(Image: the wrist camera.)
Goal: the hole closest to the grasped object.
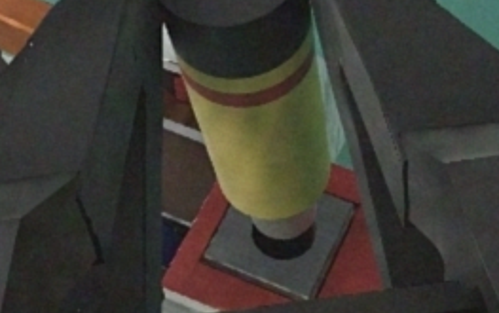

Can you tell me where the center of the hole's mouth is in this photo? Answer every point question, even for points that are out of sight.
(283, 230)

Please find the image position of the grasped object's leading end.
(285, 214)

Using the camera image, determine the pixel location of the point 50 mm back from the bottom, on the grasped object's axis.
(255, 89)

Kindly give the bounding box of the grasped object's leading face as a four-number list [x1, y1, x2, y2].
[255, 188, 314, 241]

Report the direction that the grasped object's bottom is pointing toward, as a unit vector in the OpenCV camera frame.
[0.05, 0.44, 0.90]

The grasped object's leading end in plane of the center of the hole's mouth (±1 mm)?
no

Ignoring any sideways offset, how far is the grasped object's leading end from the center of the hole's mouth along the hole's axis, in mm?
14 mm

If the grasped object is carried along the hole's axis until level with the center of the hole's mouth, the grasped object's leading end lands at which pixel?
(286, 241)

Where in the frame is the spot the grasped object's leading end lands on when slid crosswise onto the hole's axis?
(282, 203)

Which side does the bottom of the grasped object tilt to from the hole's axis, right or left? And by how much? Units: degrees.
right, 5°

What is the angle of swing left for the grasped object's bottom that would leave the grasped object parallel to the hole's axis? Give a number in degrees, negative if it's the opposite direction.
5

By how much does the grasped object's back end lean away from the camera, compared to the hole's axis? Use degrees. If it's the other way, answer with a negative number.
-1

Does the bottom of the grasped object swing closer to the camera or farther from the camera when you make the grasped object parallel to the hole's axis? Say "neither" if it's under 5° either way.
neither

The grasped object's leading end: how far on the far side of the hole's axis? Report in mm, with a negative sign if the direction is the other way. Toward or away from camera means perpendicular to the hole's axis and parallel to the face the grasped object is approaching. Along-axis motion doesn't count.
-3

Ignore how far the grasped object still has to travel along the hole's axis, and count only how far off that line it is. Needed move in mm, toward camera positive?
-3 mm
